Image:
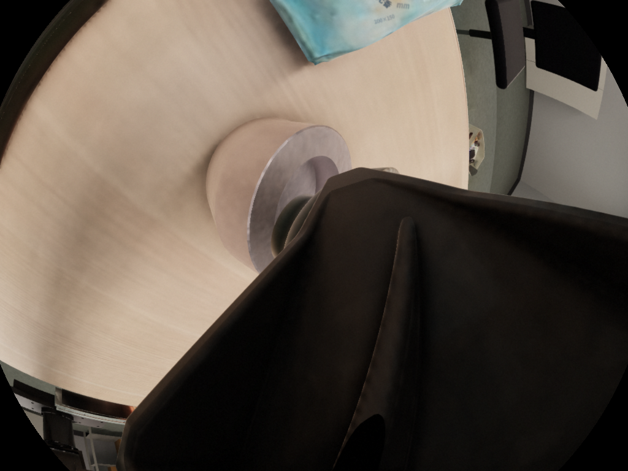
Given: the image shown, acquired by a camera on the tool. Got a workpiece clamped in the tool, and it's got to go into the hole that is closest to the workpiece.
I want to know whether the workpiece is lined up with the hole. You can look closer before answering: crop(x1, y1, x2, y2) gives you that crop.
crop(60, 70, 410, 420)
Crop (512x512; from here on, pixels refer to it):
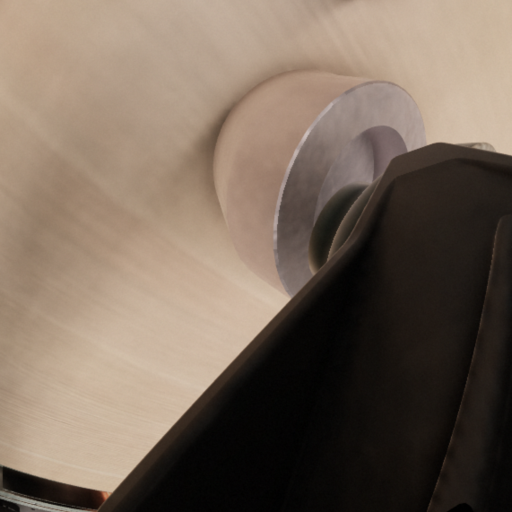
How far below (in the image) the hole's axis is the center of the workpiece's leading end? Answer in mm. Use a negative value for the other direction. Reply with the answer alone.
13.0
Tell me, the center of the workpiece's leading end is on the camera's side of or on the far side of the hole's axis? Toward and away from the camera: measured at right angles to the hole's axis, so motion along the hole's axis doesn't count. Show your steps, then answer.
Leading end at (348, 234), hole at (369, 203)
Gap along the axis ≈ 17.0 mm
Pushed straight in, it lands at (309, 216)
Its miss has a component of 49.9 px towards the camera
Scale that way ≈ 1.53 px/mm
Offset = 49.9 / 1.53 = 32.6 mm
Final answer: Camera's side
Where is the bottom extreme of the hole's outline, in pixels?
(339, 275)
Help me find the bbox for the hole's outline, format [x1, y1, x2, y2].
[313, 125, 409, 274]
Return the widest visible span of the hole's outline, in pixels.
157 px
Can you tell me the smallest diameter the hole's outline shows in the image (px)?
83 px
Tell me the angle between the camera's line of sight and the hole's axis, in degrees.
59°
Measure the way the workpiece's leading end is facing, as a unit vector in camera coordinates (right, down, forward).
[-0.79, -0.37, 0.48]
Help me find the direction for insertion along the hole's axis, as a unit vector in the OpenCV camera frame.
[-0.80, -0.36, 0.47]
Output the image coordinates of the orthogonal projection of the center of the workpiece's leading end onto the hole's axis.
(403, 216)
